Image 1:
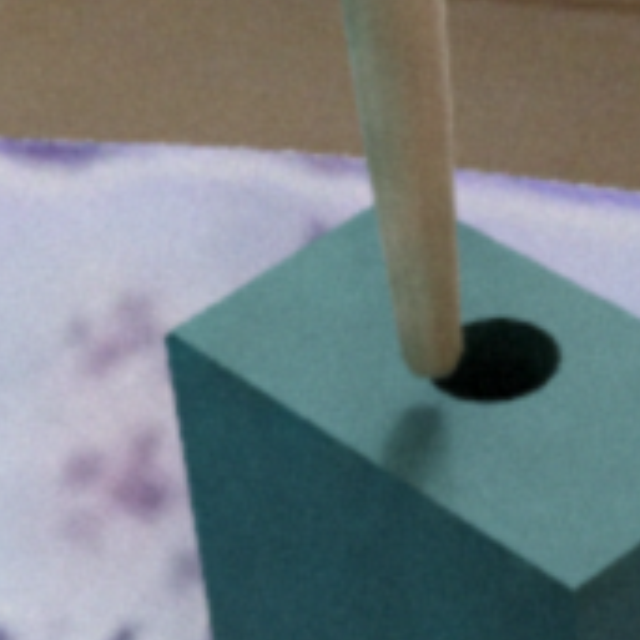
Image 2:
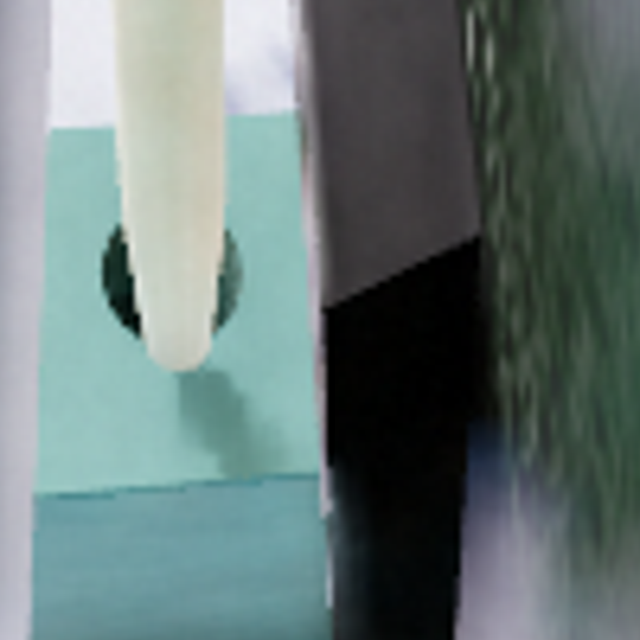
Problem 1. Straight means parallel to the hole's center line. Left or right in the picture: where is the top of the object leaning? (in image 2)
Left

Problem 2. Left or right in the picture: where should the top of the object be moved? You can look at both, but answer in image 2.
Right

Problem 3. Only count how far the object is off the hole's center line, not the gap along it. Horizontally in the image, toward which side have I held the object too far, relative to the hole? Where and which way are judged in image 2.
The right.

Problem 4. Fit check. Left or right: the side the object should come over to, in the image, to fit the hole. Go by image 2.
Left

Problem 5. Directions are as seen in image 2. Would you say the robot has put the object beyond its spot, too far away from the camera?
No

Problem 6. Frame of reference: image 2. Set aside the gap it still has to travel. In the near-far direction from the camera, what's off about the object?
It's too near the camera.

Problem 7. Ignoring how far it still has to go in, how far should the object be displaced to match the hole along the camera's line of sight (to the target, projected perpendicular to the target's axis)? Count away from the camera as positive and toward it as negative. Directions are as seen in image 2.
+4.3 mm
